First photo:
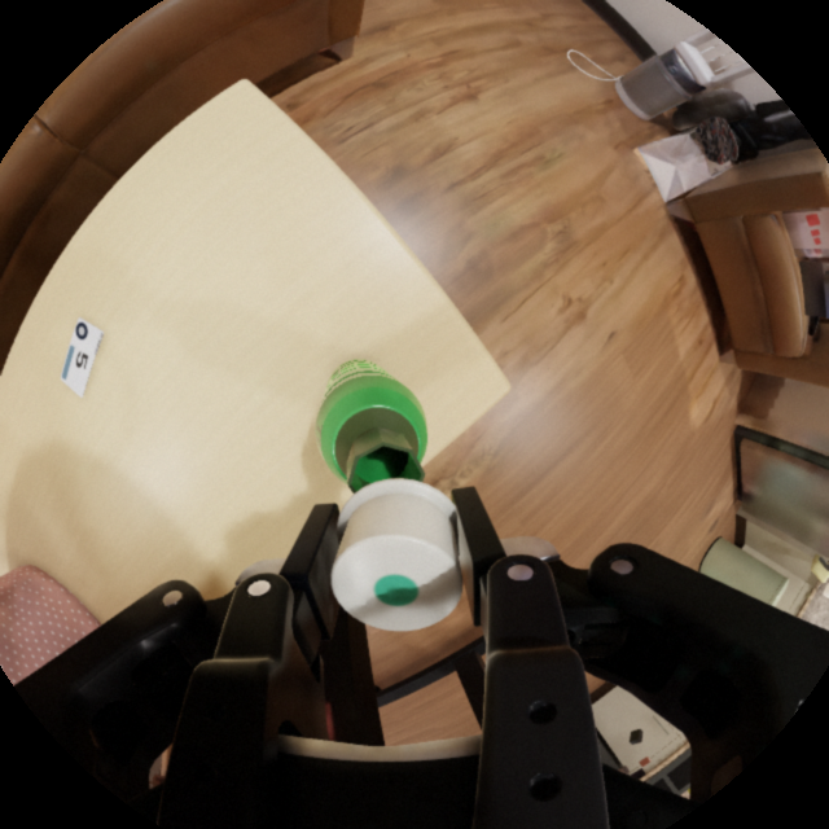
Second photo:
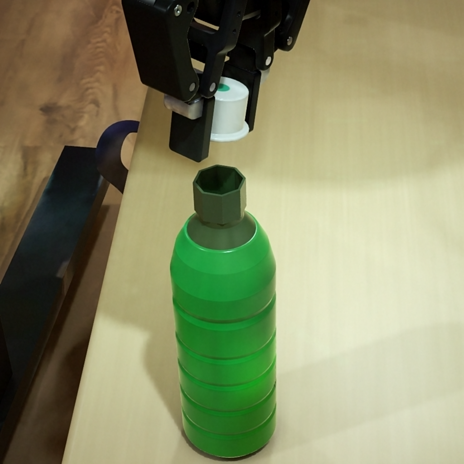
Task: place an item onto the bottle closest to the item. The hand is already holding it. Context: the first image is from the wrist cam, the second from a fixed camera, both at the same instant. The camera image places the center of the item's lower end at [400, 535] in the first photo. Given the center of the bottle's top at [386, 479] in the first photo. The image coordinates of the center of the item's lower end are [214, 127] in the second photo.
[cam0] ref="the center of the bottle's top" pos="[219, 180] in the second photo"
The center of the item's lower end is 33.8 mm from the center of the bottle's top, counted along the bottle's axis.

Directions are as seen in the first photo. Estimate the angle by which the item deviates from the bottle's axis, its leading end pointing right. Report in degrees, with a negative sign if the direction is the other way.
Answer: 12

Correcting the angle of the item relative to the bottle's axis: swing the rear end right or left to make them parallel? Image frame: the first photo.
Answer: right

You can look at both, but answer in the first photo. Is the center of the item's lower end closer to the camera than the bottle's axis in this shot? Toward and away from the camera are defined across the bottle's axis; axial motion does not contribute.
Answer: no

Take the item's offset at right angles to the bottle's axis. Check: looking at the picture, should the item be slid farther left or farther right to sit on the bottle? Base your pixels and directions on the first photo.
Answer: Farther right

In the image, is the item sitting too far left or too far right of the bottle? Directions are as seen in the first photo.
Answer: Left

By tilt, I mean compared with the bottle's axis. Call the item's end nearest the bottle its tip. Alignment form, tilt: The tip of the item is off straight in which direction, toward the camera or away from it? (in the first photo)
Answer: The tip is off straight by 4° away from the camera.

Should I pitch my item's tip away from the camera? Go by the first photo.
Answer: No.
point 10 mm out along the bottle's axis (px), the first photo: [390, 491]
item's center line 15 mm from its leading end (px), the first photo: [397, 568]
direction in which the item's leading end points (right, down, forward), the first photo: [0.01, -0.22, 0.98]
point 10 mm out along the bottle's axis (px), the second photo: [218, 165]
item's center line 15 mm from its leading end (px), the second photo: [218, 101]
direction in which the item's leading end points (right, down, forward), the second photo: [-0.13, 0.85, 0.51]
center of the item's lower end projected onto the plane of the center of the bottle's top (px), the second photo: [216, 177]
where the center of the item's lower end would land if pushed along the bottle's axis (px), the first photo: [385, 485]
